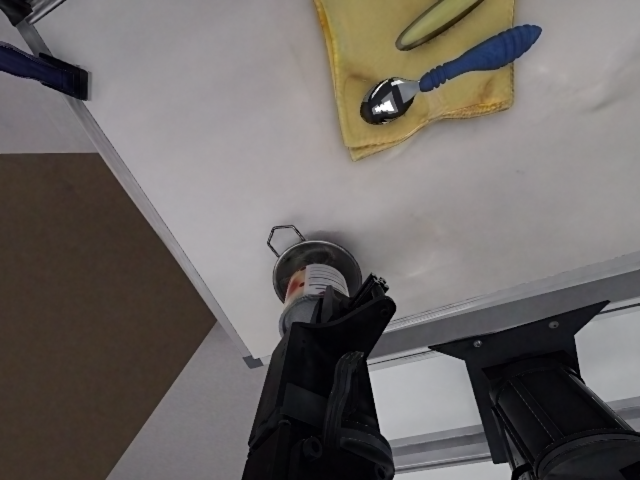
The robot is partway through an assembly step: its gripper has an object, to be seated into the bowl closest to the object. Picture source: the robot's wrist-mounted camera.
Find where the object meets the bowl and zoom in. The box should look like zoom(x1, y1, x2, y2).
zoom(250, 220, 400, 370)
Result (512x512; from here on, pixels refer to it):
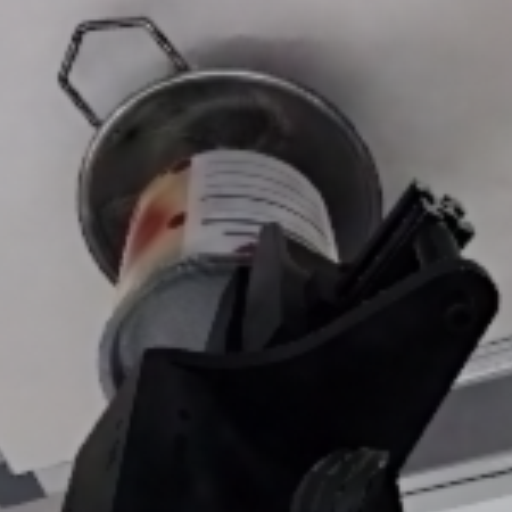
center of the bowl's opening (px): x=228, y=212
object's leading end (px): x=230, y=237
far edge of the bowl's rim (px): x=214, y=327
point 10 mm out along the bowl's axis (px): x=226, y=229
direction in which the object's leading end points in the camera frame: [-0.01, -0.38, 0.93]
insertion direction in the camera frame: [0.06, -0.35, 0.94]
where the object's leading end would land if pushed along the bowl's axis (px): x=231, y=226
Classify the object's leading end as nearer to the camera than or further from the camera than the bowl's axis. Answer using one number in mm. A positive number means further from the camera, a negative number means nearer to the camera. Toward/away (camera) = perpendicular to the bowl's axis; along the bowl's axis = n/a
5.0
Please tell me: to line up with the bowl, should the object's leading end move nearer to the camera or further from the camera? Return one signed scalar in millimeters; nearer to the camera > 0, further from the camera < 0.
5.0
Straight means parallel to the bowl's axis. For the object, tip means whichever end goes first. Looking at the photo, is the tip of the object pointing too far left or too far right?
It's pointing too far left.
